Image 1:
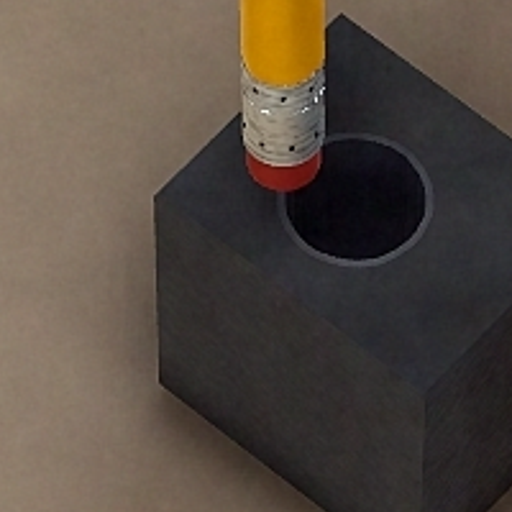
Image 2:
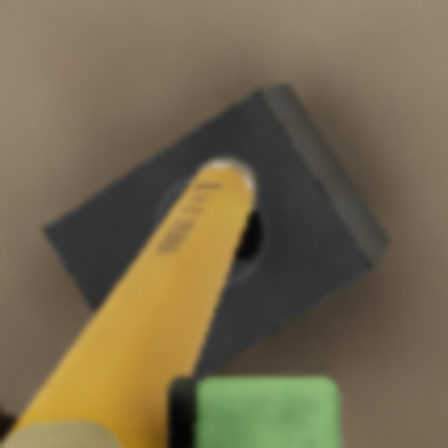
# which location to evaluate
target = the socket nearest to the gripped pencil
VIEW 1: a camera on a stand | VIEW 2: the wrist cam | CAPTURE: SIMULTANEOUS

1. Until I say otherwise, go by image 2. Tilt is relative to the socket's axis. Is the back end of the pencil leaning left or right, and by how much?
Right, 5°
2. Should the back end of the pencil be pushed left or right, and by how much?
Left, 5°
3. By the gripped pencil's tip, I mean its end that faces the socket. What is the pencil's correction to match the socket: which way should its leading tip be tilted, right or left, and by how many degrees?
Right, 5 degrees
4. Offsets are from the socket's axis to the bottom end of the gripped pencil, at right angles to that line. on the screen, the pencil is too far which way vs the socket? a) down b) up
b
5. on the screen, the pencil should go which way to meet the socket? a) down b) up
a
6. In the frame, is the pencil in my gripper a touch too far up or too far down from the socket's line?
up
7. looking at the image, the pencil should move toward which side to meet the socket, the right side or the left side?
the left side
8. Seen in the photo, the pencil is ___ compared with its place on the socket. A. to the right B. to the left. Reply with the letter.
A
